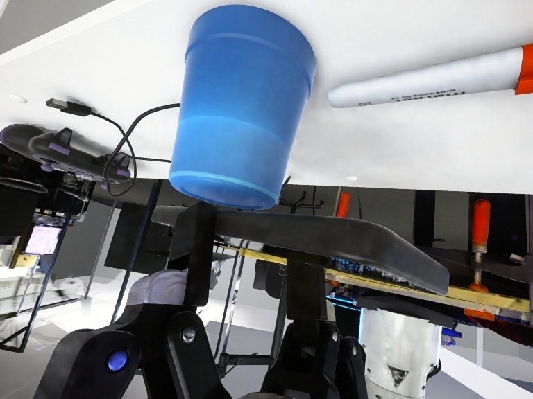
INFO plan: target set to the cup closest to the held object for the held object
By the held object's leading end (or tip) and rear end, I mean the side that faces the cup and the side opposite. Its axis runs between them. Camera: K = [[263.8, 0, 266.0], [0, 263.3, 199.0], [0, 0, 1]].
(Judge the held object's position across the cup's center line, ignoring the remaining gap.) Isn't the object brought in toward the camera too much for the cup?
Yes

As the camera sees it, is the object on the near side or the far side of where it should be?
the near side

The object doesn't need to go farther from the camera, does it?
Yes, it does.

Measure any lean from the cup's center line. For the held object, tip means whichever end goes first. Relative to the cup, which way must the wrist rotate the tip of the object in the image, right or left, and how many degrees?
Left, 4.8 degrees

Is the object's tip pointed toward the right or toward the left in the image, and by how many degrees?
Toward the right, 4.8°

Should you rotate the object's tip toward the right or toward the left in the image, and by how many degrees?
Toward the left, 4.8°

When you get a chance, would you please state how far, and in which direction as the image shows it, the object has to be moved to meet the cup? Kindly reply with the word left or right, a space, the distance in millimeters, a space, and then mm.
left 25.9 mm

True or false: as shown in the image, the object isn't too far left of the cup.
True
